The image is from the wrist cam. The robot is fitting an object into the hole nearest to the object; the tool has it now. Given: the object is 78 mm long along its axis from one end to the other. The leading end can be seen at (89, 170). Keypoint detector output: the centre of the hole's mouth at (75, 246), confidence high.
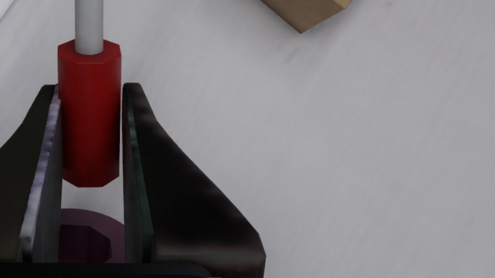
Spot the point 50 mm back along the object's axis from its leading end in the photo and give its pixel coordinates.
(89, 19)

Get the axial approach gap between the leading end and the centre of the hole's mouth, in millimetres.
28.0 mm

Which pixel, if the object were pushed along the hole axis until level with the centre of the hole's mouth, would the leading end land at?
(81, 246)

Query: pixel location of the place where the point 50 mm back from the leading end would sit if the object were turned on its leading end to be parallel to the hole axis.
(104, 16)

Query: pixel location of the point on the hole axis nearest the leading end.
(83, 169)

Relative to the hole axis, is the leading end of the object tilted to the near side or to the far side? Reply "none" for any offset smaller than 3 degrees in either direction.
far side

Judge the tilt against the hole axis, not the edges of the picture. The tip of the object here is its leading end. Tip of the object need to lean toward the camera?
Yes

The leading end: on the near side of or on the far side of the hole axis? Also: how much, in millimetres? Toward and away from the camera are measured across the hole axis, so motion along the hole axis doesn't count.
near side, 0.1 mm

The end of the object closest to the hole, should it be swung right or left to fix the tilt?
It should be swung left.

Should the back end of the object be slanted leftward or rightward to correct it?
It should be slanted rightward.

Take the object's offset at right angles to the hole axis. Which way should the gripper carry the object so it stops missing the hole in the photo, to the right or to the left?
It should carry it to the left.

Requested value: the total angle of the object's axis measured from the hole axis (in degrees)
6 degrees
